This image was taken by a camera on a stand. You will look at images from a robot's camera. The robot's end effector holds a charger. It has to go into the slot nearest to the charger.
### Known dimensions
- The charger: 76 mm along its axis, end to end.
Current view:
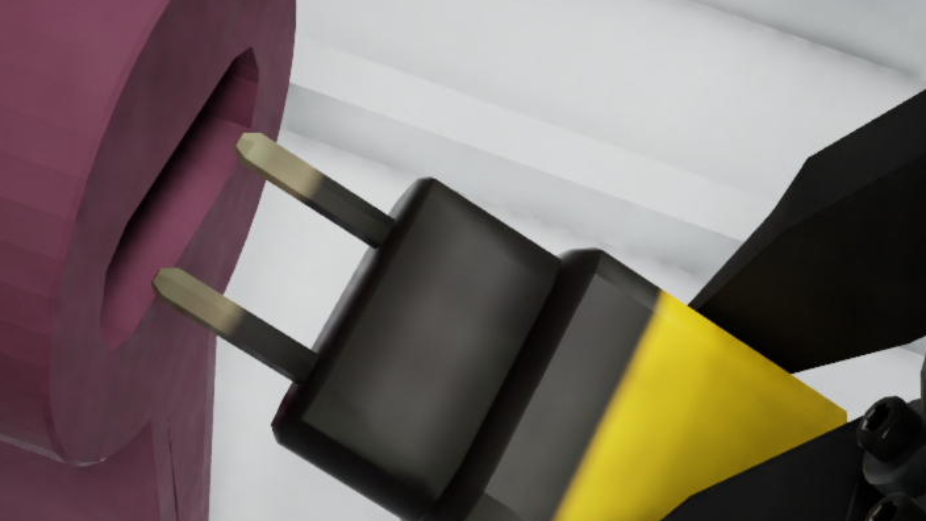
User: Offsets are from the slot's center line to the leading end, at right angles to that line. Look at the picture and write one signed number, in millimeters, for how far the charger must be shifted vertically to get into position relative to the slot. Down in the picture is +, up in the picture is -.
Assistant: -0.7 mm
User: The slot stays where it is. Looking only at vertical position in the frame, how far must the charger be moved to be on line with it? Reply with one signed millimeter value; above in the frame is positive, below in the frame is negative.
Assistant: +0.7 mm
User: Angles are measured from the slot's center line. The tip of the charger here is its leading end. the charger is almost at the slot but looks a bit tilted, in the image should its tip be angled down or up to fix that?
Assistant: its tip should be angled down.
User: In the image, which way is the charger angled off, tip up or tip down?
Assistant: Tip up
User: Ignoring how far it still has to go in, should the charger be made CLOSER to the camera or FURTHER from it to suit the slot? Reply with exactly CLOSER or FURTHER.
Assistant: FURTHER
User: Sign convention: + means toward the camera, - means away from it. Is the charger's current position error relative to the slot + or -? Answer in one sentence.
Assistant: The error is +.
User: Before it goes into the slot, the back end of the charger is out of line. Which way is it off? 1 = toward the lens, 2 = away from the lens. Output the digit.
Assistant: 2
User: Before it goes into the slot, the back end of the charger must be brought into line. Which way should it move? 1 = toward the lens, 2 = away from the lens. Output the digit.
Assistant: 1
